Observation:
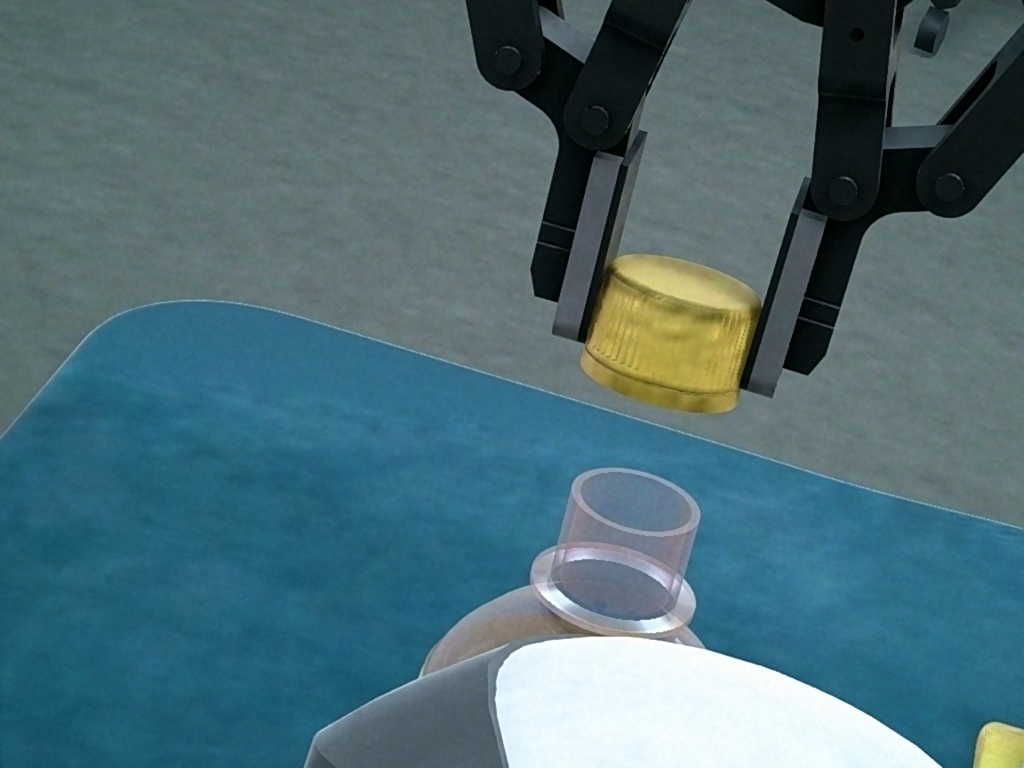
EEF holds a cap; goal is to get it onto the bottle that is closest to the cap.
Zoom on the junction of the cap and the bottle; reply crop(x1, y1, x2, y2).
crop(420, 210, 780, 570)
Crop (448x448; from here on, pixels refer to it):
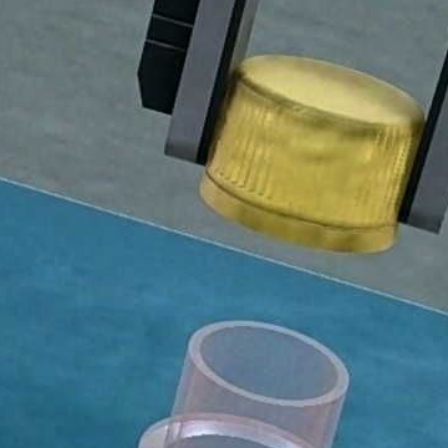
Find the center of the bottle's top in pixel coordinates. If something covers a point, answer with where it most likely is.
x=269, y=362
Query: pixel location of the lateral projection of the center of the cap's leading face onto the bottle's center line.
x=308, y=221
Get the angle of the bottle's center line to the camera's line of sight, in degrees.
62.0°
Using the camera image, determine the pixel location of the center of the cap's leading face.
x=297, y=212
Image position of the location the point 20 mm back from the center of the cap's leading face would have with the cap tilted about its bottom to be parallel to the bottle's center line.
x=329, y=96
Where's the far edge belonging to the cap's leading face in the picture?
x=305, y=184
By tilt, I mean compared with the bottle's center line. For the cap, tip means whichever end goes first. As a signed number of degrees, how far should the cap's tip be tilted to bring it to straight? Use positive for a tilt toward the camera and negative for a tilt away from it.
-8.4°
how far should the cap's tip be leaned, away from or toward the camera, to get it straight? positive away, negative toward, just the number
+8.4°
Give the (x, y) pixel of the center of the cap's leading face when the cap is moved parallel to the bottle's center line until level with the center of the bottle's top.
x=259, y=353
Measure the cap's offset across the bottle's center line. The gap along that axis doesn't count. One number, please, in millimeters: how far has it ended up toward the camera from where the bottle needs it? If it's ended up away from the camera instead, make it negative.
-2 mm
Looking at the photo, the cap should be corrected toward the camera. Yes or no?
Yes
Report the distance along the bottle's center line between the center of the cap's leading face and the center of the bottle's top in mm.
25 mm
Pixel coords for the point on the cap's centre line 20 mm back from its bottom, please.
x=331, y=89
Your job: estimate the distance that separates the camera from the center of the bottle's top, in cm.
60.4 cm
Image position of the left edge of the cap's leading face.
x=200, y=186
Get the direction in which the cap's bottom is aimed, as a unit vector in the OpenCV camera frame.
[-0.24, 0.92, 0.31]
